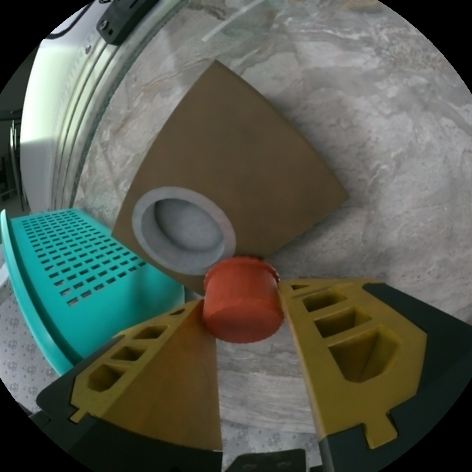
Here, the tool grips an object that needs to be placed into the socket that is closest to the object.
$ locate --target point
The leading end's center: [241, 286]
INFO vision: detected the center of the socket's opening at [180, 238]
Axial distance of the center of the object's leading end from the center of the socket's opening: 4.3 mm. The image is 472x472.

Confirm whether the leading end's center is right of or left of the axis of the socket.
right

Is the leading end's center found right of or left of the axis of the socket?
right

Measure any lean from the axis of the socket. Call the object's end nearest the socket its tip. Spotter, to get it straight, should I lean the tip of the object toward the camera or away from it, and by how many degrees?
Toward the camera, 10°
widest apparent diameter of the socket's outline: 88 px
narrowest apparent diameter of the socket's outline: 64 px
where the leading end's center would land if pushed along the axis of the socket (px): [242, 278]

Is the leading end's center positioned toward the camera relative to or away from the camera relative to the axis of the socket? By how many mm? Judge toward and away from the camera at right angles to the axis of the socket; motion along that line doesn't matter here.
13.4 mm away

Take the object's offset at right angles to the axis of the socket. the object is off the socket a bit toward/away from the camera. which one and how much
away, 13.4 mm
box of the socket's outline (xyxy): [141, 198, 224, 268]
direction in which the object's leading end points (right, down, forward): [-0.01, -0.51, 0.86]
